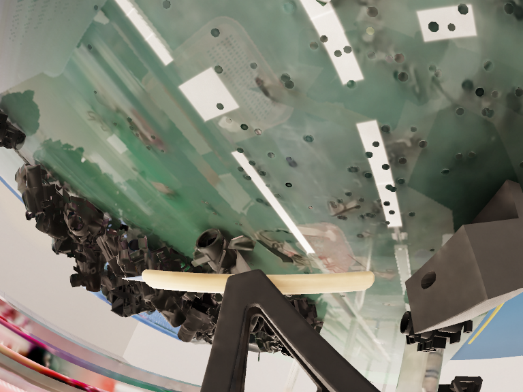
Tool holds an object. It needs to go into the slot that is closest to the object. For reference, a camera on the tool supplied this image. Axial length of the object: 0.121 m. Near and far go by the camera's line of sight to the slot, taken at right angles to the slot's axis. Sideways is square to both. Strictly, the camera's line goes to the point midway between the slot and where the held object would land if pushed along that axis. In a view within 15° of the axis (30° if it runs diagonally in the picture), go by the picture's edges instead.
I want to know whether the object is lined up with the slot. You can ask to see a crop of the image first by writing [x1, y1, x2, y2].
[230, 112, 510, 392]
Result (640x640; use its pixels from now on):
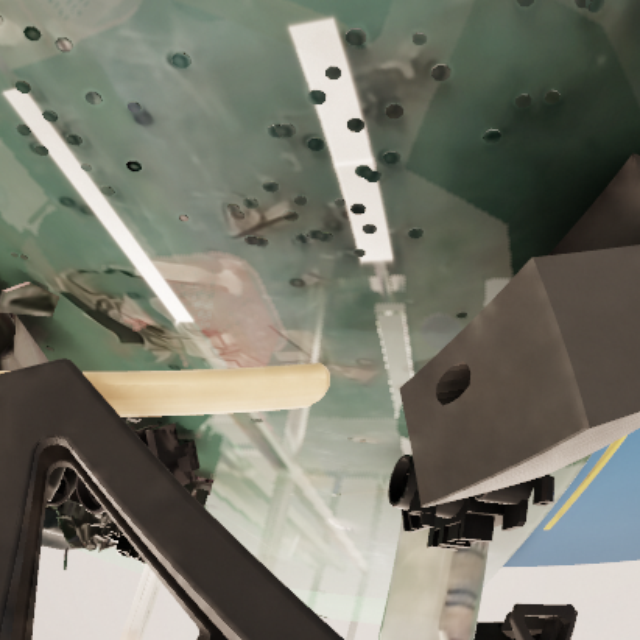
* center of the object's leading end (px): [320, 385]
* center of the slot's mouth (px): [452, 384]
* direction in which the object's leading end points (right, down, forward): [1.00, -0.02, -0.06]
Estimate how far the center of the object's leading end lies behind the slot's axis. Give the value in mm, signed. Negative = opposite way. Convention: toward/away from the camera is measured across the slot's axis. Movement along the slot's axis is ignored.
-2.5
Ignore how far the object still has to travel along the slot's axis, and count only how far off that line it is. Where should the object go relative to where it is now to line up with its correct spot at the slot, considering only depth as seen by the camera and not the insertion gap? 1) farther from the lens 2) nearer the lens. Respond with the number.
1
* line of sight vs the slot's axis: 58°
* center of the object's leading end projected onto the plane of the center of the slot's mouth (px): [457, 367]
